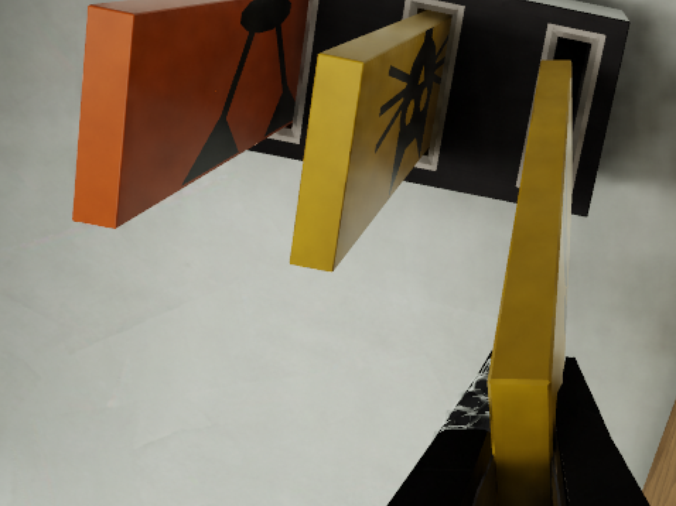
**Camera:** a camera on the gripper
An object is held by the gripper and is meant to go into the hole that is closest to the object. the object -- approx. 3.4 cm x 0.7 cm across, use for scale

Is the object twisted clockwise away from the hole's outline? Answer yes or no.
No
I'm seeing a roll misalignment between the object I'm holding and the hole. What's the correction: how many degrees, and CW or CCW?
11.4° CW
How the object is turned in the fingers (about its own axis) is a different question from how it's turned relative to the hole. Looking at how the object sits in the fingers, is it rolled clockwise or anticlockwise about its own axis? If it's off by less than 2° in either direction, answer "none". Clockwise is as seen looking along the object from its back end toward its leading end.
none
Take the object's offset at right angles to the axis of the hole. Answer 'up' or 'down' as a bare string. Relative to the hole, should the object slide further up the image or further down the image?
up
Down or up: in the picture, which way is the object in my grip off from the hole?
down
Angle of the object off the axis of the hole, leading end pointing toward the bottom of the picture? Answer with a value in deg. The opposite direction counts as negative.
-13.5
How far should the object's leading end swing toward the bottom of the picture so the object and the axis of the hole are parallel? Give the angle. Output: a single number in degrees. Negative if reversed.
13.5
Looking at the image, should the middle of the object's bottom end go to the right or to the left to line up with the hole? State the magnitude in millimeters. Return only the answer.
0 mm
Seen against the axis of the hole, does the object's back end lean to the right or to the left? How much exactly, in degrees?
left, 0.6°
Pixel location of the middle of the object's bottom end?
(557, 126)
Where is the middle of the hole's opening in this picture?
(559, 112)
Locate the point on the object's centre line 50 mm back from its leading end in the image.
(544, 262)
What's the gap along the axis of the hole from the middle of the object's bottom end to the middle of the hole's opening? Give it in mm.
Can't tell exactly when looking along the axis: roughly 3 to 21 mm. A side view would settle it.
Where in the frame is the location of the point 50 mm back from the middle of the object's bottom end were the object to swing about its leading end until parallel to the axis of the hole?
(546, 199)
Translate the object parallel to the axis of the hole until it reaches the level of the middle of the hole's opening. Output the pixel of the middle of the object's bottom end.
(557, 120)
